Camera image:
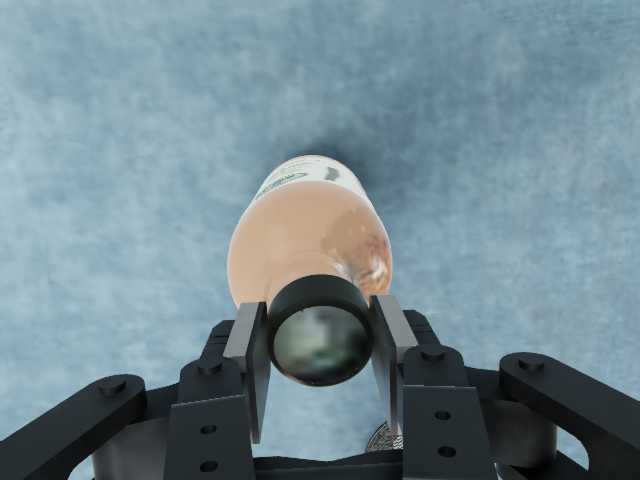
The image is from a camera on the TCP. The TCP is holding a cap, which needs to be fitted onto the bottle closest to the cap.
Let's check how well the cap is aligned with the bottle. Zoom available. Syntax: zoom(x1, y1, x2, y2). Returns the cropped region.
zoom(250, 220, 430, 400)
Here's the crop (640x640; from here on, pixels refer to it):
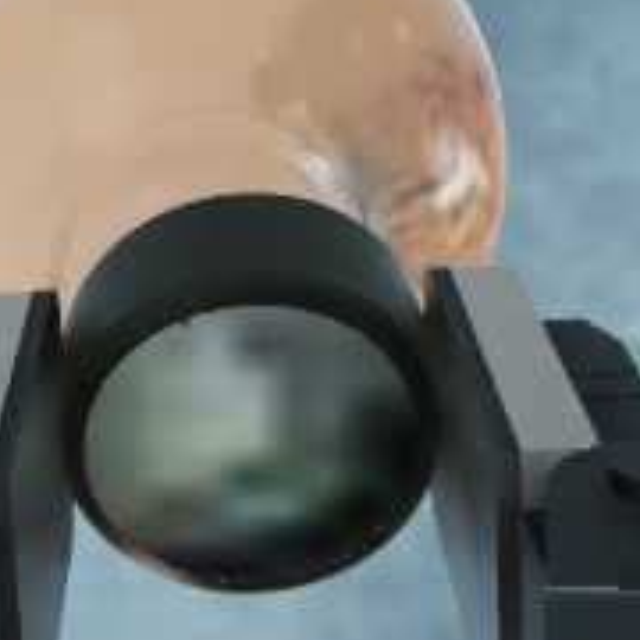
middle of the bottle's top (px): (209, 318)
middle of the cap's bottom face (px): (245, 344)
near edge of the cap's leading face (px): (248, 183)
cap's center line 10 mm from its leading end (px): (247, 414)
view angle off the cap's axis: 33°
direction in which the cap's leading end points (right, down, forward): [-0.01, -0.42, 0.91]
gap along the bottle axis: 8 mm
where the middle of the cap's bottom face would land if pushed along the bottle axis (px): (245, 311)
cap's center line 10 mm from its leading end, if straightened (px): (246, 391)
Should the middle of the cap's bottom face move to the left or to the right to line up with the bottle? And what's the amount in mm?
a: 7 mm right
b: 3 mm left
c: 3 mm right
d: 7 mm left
b
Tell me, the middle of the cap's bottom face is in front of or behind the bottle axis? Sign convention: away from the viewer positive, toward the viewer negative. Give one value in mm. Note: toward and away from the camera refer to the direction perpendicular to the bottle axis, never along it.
-1
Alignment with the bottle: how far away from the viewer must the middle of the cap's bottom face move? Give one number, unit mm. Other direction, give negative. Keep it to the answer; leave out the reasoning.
1
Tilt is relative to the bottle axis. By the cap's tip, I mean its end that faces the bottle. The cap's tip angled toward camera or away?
toward
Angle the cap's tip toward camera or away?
away
